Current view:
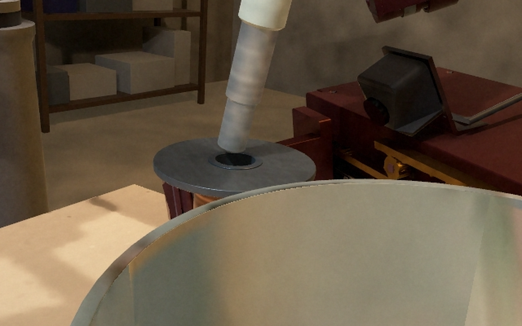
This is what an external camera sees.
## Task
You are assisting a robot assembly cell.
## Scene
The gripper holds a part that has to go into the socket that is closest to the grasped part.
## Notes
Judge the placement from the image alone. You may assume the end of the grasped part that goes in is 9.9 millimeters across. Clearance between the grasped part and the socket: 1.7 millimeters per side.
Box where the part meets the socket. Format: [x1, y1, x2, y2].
[180, 50, 300, 170]
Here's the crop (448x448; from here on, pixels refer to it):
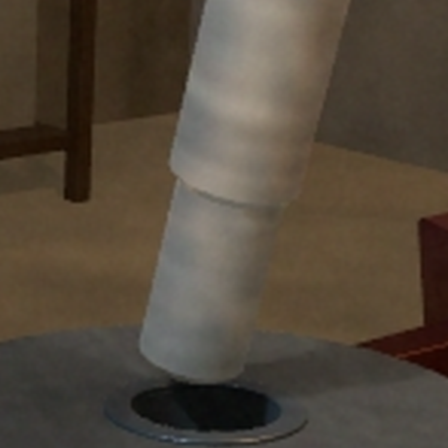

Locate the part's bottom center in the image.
[189, 364]

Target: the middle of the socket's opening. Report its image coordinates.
[206, 406]

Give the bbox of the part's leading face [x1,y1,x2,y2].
[137, 339, 241, 389]

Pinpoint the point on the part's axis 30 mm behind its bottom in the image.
[263, 60]

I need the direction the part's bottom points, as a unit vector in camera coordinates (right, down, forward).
[-0.24, 0.87, 0.44]

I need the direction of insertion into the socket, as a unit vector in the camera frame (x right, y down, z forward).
[-0.07, 0.94, 0.33]

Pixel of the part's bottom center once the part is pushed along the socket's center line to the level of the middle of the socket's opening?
[188, 393]

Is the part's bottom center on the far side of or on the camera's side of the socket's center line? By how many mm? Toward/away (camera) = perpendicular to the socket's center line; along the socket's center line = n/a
far side, 3.4 mm

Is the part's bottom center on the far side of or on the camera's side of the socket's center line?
far side

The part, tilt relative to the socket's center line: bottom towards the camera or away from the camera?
away

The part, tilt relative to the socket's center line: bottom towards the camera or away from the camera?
away

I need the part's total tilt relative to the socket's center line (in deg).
12.4 degrees
